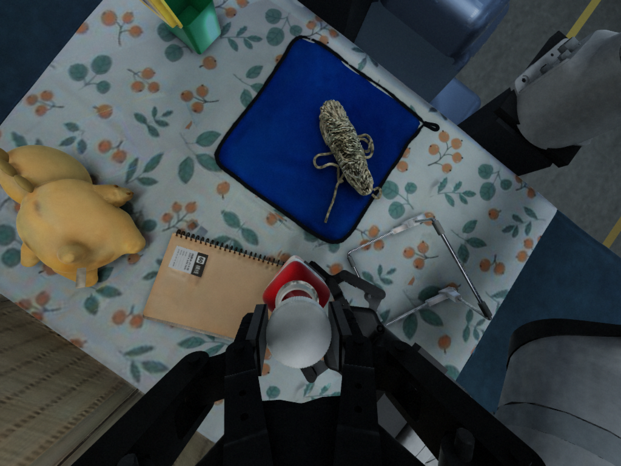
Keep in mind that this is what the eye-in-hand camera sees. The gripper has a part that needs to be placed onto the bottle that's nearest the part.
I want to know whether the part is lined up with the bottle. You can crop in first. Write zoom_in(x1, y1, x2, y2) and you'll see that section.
zoom_in(260, 260, 390, 390)
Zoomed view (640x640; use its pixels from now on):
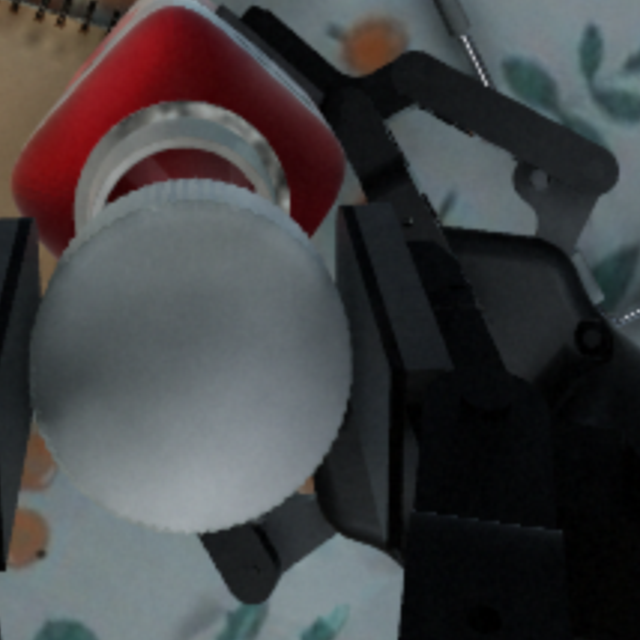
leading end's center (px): (190, 329)

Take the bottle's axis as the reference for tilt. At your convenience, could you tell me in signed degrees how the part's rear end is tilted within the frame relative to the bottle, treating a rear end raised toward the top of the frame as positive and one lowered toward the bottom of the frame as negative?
+3°

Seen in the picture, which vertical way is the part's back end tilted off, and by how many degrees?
Up, 3°
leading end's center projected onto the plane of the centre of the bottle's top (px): (184, 241)
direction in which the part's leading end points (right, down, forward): [-0.05, 0.10, 0.99]
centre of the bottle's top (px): (183, 232)

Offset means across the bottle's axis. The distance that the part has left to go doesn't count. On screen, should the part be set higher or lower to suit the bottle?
higher

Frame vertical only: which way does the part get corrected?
Toward the top
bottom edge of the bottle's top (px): (183, 329)

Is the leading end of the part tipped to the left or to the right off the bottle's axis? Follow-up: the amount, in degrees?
right, 1°
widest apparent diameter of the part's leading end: 308 px
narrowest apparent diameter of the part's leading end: 296 px
